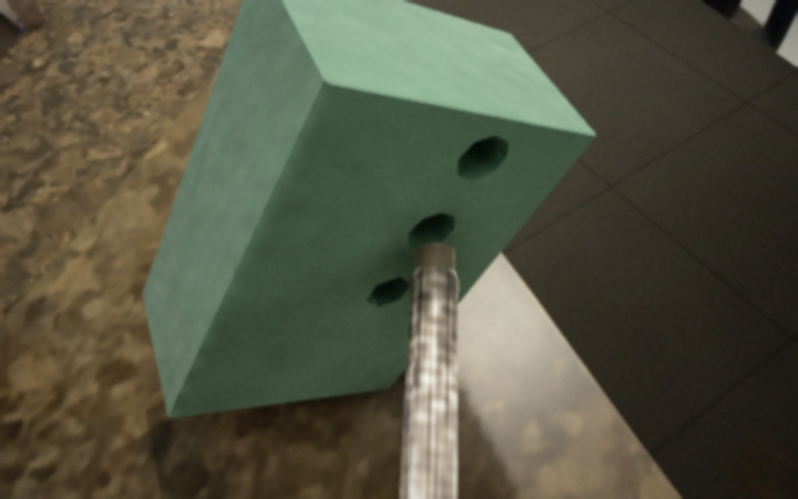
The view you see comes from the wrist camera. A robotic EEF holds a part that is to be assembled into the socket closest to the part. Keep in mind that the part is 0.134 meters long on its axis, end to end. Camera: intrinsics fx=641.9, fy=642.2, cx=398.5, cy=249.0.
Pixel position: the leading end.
[435, 246]
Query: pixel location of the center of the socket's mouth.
[431, 231]
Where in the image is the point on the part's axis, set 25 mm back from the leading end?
[432, 361]
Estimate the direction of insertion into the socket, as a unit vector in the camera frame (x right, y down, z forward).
[-0.38, -0.74, 0.55]
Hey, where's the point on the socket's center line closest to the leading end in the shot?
[437, 241]
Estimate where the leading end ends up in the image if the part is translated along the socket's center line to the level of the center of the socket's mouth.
[429, 237]
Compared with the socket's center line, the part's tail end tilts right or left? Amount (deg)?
28 deg left
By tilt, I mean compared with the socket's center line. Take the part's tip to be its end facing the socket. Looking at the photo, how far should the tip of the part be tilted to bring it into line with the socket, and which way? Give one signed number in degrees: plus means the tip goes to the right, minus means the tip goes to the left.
-28°
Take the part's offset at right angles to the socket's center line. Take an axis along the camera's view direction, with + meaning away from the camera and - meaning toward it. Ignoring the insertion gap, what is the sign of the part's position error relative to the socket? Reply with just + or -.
+
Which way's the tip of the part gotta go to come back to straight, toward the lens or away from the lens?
Away
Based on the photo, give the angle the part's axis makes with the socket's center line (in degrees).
29
